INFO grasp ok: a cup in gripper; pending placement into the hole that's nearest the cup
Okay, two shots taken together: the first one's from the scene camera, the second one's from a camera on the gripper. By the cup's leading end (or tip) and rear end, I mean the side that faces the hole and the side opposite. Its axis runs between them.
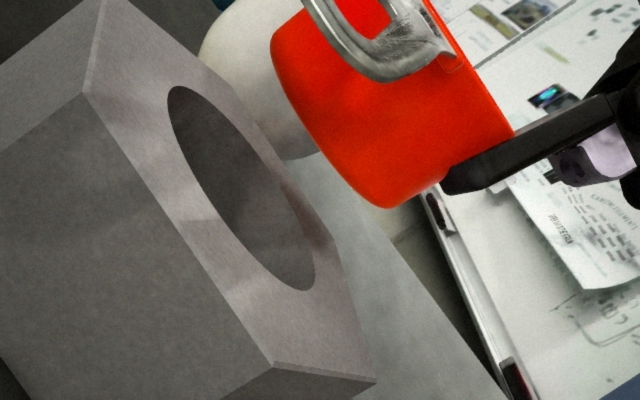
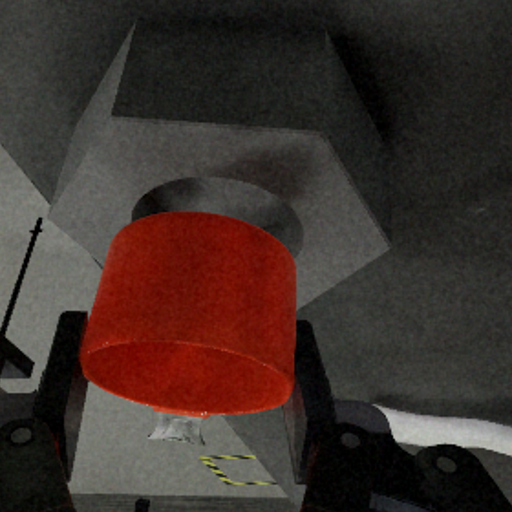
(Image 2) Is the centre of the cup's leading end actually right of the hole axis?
no
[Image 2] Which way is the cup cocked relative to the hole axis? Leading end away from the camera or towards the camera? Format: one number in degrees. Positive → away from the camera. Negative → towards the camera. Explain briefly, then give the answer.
Leading end at [203, 258]
30 mm back along its center line: [189, 362]
If it were straight, that would be at [189, 358]
The difference has a component of 4.0 px away from the camera
At about 1.7 px/mm, that's 4.0 / 1.7 = 2.4 mm
Its rear end leans asin(2.4 / 30) = 5° that way, so its leading end points towards the camera
So: -5
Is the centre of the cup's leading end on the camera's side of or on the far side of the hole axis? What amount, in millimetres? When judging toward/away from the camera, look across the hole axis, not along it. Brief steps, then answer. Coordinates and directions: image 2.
Image 2: leading end at [203, 258], hole at [217, 234]
Image 1: leading end at [329, 124], hole at [246, 186]
Let g be the gap along the axis, d the offset away from image 2's camera, and s the offset to the right in image 2
s ≈ -2.9 mm
In image 2 it looks 7.0 mm out along the axis: 0.81 g + 0.58 d = 7.0
In image 1 it looks 24.9 mm out along the axis: 0.96 g - 0.27 d - 0.03 s = 24.9
Solving: g = 21.0 mm, d = -17.3 mm
So: 17.3 mm to the camera's side
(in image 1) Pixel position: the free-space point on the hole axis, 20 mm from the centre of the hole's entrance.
[319, 137]
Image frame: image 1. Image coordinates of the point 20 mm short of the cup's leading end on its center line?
[397, 77]
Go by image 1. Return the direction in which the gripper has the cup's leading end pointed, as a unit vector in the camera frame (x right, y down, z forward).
[-0.81, 0.53, 0.27]
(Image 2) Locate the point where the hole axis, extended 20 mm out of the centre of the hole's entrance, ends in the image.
[209, 288]
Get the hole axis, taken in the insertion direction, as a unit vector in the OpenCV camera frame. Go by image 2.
[0.10, -0.82, 0.56]
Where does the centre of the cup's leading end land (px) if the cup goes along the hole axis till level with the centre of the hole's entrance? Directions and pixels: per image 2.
[212, 198]
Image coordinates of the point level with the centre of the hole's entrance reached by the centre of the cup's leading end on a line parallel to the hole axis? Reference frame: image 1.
[259, 171]
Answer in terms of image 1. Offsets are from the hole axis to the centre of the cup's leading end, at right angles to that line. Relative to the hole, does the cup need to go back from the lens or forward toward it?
Forward toward the lens, 17.5 mm.
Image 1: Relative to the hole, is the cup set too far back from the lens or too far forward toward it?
Too far back from the lens, 17.5 mm.
